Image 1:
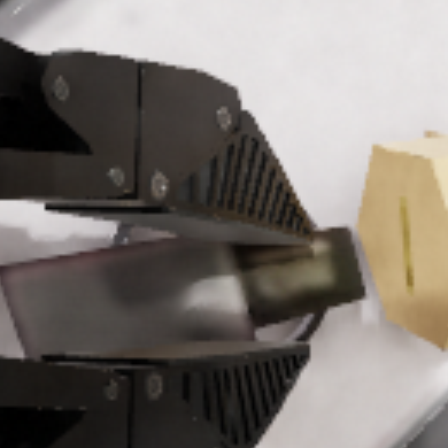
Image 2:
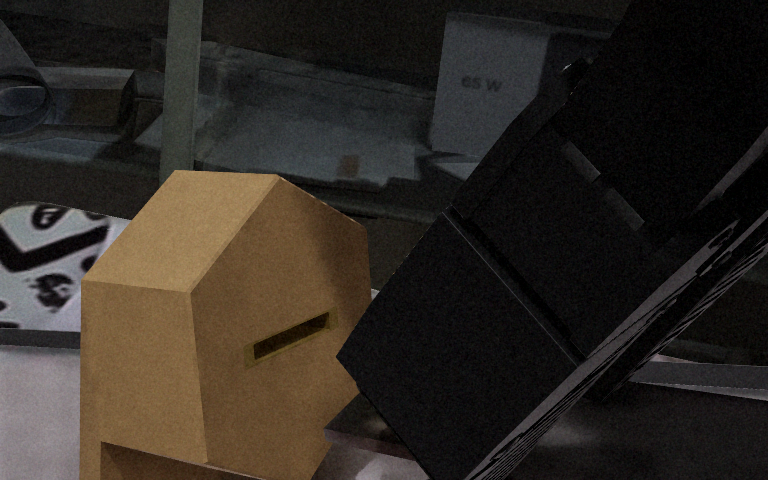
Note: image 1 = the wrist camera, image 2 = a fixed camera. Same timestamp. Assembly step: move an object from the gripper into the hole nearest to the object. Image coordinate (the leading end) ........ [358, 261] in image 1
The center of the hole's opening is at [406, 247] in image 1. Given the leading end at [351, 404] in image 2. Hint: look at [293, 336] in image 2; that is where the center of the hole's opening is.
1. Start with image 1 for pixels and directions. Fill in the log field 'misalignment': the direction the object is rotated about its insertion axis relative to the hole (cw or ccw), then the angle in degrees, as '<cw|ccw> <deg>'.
ccw 11

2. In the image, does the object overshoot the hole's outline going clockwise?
No.

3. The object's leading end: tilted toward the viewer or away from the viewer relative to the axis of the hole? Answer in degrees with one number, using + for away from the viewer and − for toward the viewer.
0

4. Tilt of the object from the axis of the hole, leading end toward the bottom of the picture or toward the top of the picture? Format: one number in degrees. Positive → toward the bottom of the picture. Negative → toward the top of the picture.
0

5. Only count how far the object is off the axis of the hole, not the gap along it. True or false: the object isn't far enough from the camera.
False

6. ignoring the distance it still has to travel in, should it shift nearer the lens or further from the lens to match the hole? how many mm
nearer the lens, 16 mm

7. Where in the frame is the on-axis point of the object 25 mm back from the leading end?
[277, 280]

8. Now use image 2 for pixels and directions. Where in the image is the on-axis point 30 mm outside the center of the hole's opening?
[424, 354]

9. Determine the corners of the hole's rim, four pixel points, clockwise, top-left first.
[253, 344], [328, 311], [330, 329], [255, 363]

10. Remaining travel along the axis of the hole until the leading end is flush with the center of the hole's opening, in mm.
8 mm

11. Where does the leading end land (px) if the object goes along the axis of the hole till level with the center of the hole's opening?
[317, 399]

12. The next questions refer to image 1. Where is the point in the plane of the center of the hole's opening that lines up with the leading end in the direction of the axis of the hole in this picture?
[383, 256]

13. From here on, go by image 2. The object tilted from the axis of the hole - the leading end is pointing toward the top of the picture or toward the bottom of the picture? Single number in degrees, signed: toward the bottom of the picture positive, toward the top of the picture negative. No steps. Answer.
+1

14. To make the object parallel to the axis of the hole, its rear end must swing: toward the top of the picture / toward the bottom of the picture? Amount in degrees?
1 degree down
